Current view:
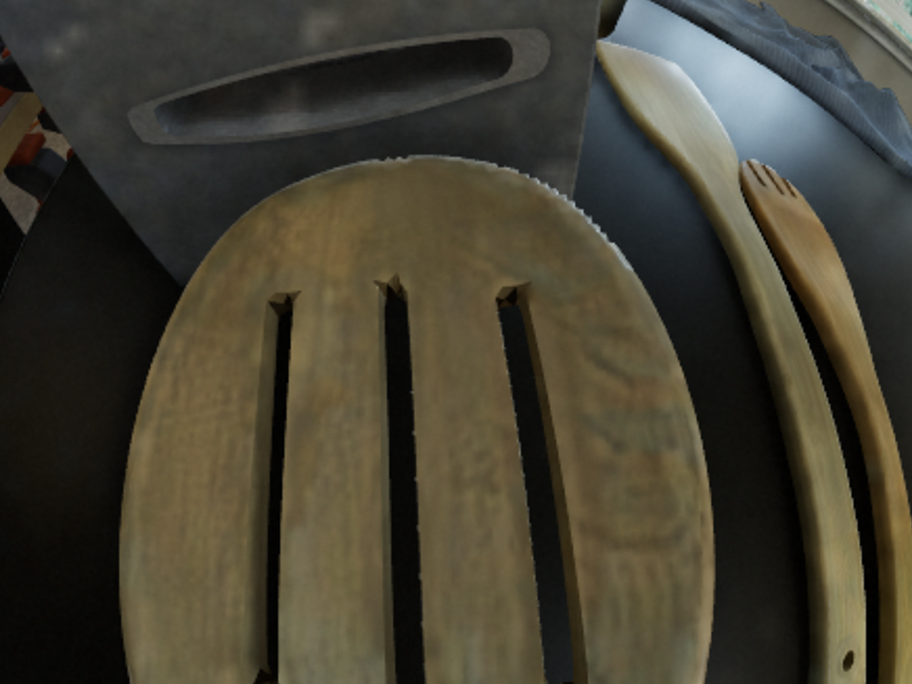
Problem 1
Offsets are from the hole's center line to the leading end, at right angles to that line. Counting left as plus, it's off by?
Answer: -11.8 mm
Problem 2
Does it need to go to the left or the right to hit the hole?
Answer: left
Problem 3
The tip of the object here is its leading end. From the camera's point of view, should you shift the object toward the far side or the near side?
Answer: The near side
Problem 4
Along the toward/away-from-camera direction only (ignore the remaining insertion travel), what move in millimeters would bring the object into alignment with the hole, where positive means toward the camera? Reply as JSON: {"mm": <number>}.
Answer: {"mm": 5.6}
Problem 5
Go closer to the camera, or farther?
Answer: Closer.
